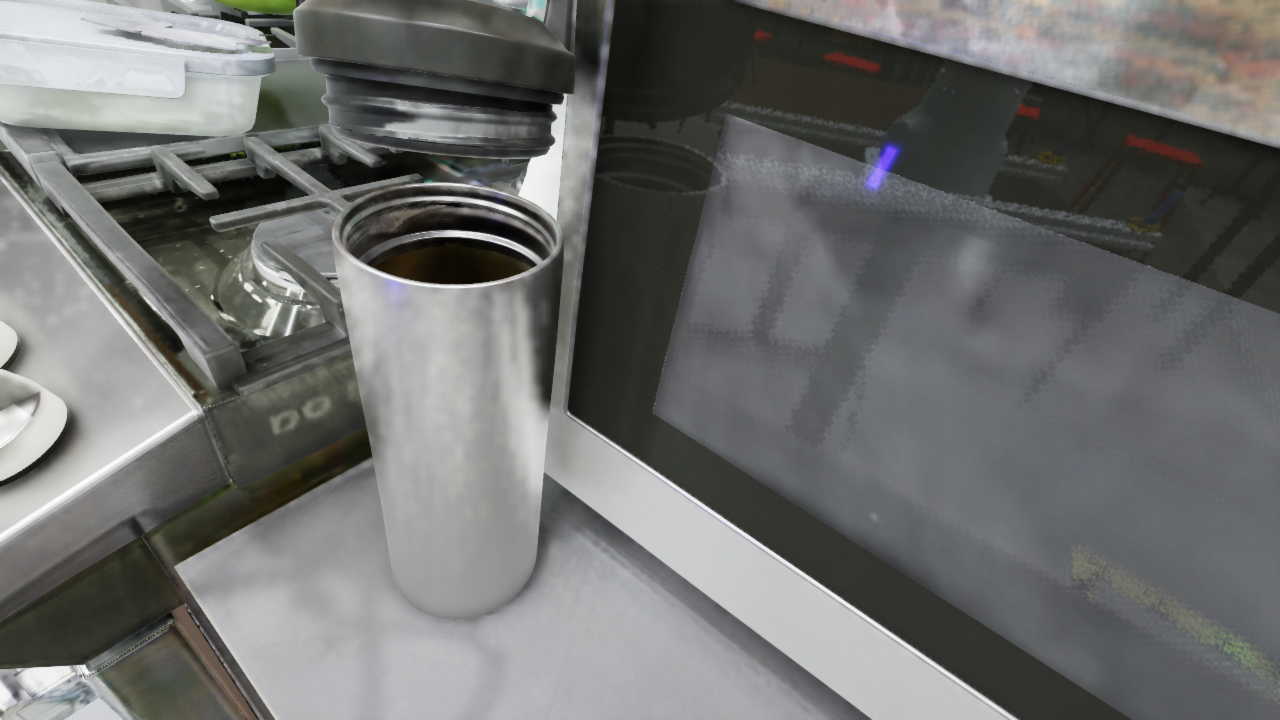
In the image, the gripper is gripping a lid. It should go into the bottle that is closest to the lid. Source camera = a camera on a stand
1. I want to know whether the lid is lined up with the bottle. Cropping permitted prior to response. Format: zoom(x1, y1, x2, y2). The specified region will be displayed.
zoom(220, 0, 640, 420)
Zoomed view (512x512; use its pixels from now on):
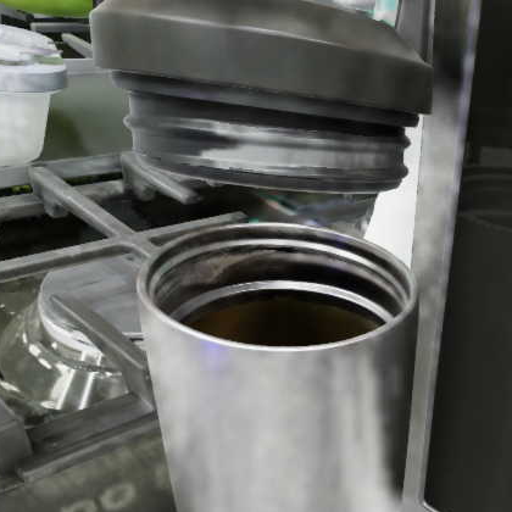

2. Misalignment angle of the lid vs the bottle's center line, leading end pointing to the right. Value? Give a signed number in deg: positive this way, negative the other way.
-2

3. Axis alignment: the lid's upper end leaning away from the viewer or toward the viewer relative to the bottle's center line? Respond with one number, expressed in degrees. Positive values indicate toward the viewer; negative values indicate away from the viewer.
-14

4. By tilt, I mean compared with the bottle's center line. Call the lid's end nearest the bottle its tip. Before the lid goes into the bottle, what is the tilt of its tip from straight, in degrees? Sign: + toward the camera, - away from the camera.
+14°

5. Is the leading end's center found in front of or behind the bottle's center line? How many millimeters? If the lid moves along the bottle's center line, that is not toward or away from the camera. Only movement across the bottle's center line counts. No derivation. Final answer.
0.6 mm behind

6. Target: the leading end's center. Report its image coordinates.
(275, 176)

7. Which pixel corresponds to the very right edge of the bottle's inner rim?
(410, 280)

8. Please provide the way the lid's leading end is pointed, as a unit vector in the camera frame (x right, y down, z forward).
[-0.12, 0.91, 0.41]

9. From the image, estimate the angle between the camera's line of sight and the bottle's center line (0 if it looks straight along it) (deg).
63

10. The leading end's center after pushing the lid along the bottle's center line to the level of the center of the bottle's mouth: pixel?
(280, 276)
